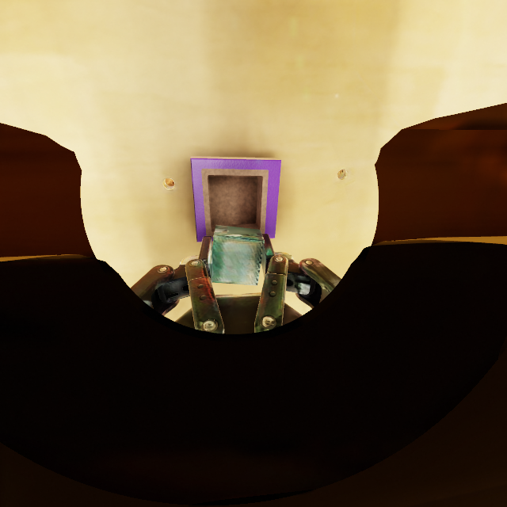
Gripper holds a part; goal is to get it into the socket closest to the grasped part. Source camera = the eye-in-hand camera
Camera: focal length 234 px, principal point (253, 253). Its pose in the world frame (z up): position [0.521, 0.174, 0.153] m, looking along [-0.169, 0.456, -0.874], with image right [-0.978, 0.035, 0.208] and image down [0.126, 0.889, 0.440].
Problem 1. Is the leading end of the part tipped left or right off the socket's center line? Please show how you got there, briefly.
Leading end at (236, 248)
20 mm back along its center line: (236, 258)
If it were straight, that would be at (239, 259)
The difference has a component of 2.9 px left
At about 1.26 px/mm, that's 2.9 / 1.26 = 2.3 mm
Its rear end leans asin(2.3 / 20) = 7° that way, so its leading end points right
=> Right
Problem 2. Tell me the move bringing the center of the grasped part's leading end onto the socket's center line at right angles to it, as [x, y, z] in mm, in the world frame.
[-3.4, -36.9, 0.0]
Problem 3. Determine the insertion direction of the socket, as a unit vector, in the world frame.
[0.00, 0.00, -1.00]
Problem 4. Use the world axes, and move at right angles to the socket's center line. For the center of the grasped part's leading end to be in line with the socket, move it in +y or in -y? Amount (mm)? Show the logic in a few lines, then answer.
Move right ≈ 14.2 mm, along [-0.95, -0.30, 0.00]
Move away from the camera ≈ -34.2 mm, along [-0.30, 0.95, 0.00]
y: 14.2 × -0.3 + -34.2 × 0.95 = -36.8 mm
=> -y, 36.8 mm
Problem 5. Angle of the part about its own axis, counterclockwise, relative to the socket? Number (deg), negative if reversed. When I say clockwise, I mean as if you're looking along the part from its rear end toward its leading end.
-6
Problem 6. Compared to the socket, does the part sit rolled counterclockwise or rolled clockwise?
Clockwise
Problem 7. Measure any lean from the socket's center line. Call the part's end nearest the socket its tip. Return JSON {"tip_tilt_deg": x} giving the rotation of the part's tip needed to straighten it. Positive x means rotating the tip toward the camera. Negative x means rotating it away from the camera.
{"tip_tilt_deg": 4}
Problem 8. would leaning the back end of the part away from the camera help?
yes
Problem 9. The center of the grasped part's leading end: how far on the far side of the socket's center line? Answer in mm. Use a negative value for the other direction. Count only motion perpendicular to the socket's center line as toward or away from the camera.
34.2
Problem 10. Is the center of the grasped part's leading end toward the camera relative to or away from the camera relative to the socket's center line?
Away
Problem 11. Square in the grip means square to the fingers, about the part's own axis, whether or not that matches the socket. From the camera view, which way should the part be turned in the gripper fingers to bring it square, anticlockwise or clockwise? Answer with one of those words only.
anticlockwise
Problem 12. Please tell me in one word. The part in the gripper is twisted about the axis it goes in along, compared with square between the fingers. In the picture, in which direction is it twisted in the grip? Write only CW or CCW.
CW
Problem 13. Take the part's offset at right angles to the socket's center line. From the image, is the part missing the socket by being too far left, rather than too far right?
Yes
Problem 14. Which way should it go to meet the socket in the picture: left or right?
Right
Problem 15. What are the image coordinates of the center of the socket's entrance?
(235, 204)
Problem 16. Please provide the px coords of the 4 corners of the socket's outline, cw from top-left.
(207, 175), (262, 175), (260, 229), (210, 232)
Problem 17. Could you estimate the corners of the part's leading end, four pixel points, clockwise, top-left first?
(215, 224), (260, 228), (254, 270), (212, 267)
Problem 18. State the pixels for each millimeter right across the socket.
1.2
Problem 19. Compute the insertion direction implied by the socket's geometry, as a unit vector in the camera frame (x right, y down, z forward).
[-0.21, -0.44, 0.87]
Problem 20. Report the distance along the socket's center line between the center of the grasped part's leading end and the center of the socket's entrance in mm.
Can't tell exactly from this far: about 0 to 16 mm. A closer look would help.
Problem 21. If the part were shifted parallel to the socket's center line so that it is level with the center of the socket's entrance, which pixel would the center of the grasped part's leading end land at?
(235, 245)
